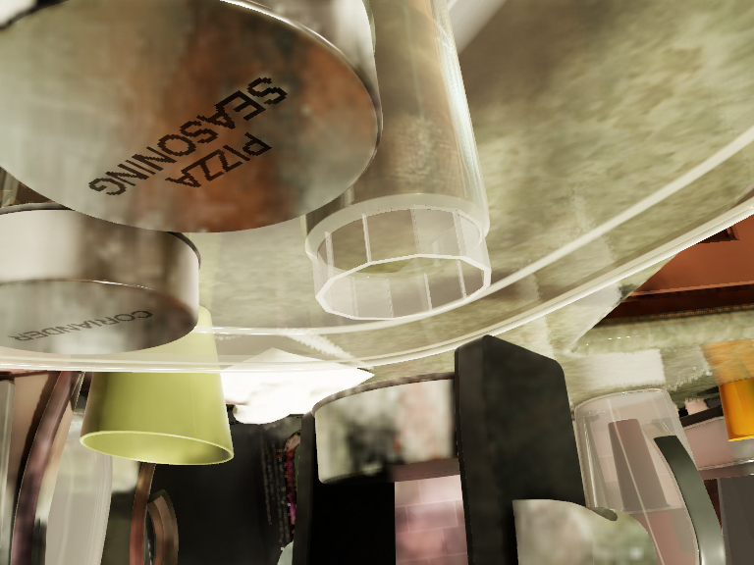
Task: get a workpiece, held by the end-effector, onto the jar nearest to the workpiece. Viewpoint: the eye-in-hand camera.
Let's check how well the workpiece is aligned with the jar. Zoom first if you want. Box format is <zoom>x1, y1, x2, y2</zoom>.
<zoom>250, 190, 610, 550</zoom>
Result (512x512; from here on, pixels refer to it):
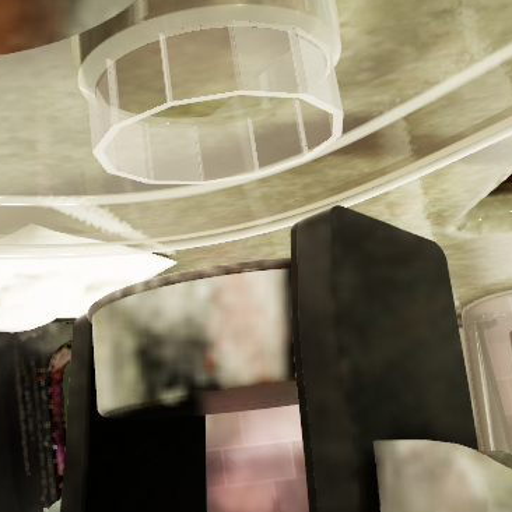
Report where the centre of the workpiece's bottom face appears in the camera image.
[245, 296]
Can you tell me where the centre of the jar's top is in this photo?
[219, 144]
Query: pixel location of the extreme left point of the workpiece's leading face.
[89, 315]
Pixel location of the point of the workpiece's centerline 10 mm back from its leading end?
[254, 368]
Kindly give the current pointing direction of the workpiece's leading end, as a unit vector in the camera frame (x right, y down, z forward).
[-0.10, -0.92, 0.38]
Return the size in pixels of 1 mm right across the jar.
6.7
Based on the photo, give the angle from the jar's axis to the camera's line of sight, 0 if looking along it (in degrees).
70 degrees
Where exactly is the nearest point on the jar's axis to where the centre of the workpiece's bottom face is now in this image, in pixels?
[240, 294]
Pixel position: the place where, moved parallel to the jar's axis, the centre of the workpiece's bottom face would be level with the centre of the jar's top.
[223, 148]
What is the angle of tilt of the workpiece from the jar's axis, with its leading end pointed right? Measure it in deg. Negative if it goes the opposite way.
+1
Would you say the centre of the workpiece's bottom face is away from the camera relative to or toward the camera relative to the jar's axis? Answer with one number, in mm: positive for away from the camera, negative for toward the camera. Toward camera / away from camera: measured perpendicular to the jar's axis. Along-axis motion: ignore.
+2.1
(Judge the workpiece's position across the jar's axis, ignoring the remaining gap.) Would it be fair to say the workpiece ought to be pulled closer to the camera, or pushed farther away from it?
pulled
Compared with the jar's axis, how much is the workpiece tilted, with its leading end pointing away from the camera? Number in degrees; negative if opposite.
+1
